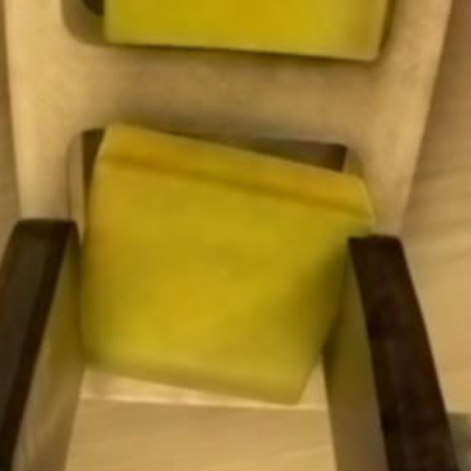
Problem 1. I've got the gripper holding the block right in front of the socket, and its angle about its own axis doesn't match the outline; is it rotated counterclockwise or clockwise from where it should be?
It's rotated 9° clockwise from where it should be.
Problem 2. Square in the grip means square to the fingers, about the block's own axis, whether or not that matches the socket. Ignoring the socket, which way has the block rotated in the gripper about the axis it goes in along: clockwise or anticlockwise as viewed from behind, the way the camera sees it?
clockwise
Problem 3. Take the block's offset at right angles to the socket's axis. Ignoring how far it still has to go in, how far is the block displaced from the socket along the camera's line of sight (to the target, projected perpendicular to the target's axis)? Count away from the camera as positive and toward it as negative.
-5 mm
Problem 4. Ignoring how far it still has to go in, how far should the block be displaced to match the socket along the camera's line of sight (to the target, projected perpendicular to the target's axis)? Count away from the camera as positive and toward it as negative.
+5 mm
